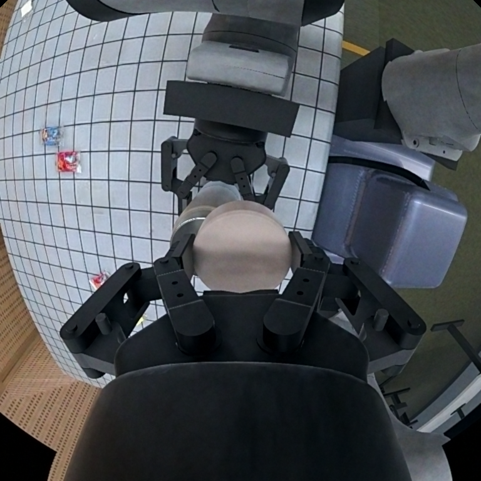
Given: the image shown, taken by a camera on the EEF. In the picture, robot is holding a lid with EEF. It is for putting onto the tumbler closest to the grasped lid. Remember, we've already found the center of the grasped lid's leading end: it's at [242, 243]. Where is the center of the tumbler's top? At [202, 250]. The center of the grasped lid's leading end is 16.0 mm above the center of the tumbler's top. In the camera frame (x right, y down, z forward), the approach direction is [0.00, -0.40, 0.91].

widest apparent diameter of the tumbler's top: 69 px
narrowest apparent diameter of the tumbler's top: 61 px
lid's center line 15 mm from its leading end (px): [242, 252]
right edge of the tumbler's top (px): [237, 256]
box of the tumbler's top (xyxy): [169, 217, 237, 279]
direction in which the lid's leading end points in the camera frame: [0.00, -0.40, 0.92]
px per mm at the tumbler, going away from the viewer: 1.1
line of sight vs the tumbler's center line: 28°
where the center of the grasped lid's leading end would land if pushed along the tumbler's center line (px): [241, 234]
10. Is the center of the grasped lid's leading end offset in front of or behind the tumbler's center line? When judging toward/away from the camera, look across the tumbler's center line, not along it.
in front
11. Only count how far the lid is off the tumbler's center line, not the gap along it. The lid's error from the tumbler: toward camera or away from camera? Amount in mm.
Toward camera, 19.1 mm.
